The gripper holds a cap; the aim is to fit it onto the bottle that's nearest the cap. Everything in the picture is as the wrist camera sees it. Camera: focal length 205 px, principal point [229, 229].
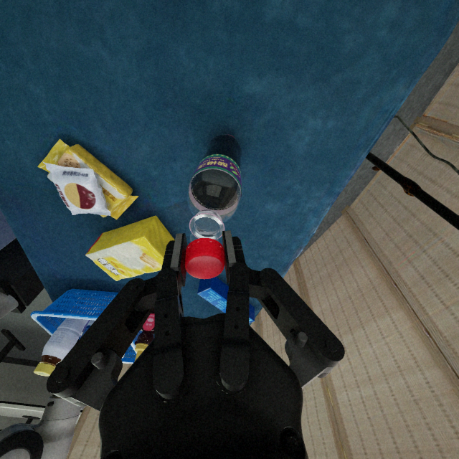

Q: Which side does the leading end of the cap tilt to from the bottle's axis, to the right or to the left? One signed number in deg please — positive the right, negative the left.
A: -8

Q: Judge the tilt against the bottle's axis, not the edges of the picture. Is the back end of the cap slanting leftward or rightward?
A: It slants rightward.
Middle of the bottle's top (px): [204, 239]
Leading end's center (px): [205, 251]
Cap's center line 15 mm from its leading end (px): [204, 265]
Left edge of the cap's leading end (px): [186, 249]
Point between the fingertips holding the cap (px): [204, 245]
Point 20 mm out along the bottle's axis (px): [200, 256]
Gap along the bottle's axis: 14 mm
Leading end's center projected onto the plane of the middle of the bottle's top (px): [207, 240]
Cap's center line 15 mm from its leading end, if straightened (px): [202, 265]
